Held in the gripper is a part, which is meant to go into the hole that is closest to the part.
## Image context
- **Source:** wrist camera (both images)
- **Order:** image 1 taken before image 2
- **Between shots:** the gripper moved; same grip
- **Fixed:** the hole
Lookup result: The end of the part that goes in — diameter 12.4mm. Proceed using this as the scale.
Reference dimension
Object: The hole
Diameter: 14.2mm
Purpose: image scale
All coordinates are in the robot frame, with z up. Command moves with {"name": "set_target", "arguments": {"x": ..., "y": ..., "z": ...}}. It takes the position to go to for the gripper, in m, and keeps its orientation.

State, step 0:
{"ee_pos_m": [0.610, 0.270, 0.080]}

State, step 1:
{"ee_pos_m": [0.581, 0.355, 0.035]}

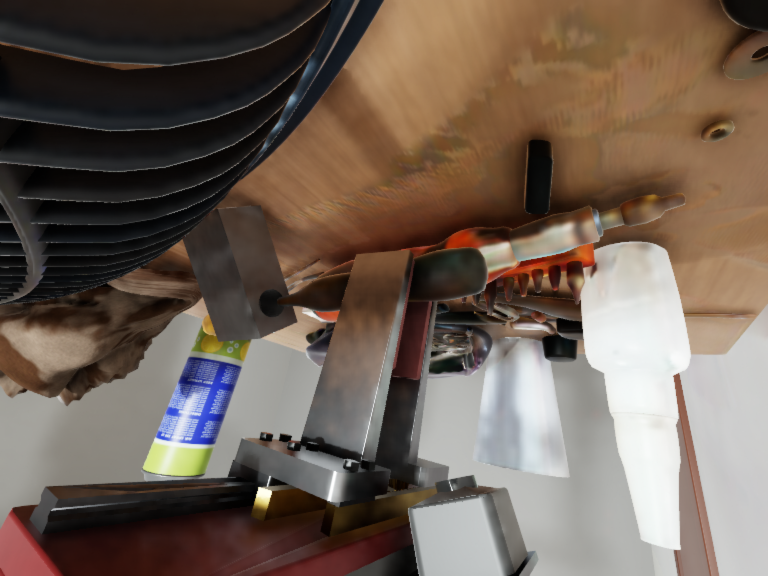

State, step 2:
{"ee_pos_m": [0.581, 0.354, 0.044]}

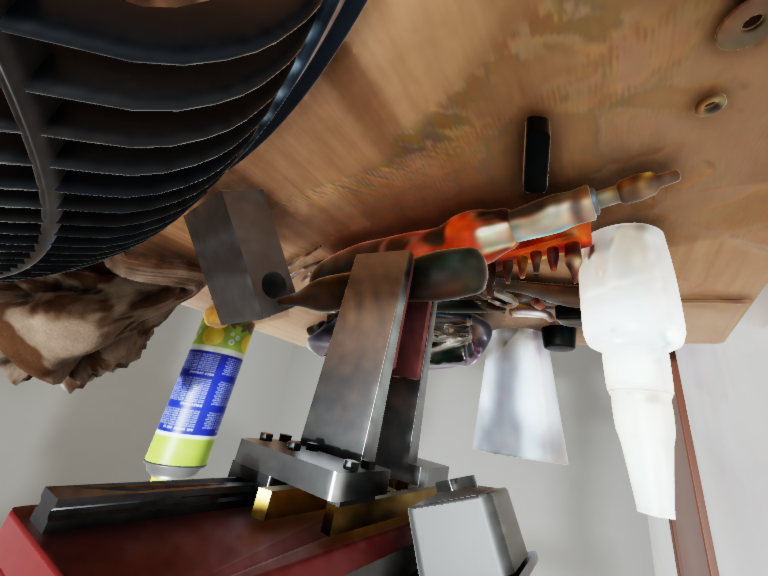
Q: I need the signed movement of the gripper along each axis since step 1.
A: [0.000, -0.001, 0.009]
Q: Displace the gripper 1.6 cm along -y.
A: {"name": "set_target", "arguments": {"x": 0.581, "y": 0.338, "z": 0.044}}
